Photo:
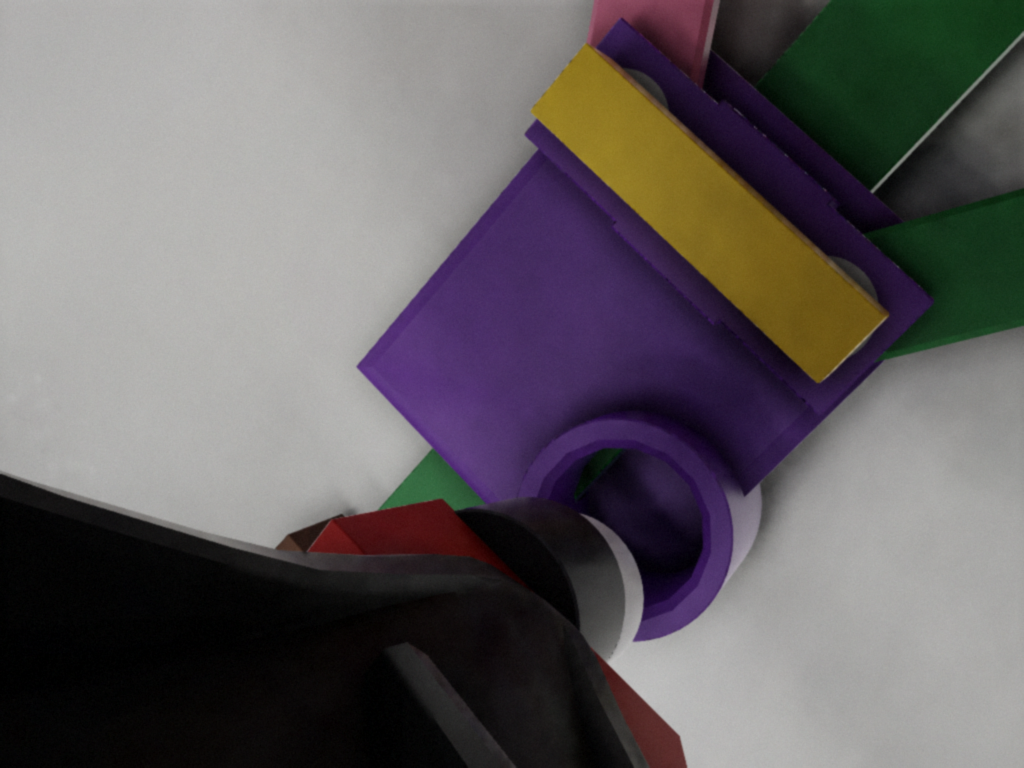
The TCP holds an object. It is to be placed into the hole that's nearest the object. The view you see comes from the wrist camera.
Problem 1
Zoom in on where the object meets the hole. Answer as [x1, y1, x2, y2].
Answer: [380, 338, 810, 768]
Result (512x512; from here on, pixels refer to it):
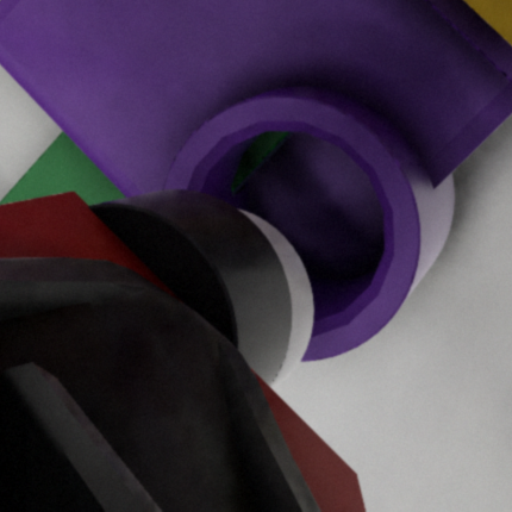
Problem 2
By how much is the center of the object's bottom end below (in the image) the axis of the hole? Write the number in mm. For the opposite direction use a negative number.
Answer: +2.6
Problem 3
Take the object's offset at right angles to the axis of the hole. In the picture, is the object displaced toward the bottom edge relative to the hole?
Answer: Yes
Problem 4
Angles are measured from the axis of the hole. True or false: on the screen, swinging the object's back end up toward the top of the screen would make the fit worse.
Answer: True
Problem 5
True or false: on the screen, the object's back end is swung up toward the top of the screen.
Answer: True
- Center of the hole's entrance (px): [285, 229]
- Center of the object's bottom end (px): [226, 300]
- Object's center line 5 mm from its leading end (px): [209, 308]
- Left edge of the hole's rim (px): [184, 222]
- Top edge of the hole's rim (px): [285, 123]
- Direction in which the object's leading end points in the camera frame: [0.40, 0.00, 0.92]
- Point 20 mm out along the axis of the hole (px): [238, 265]
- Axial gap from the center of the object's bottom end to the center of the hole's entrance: 25.9 mm
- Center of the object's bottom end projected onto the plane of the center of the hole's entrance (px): [288, 250]
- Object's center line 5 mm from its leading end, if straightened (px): [212, 312]
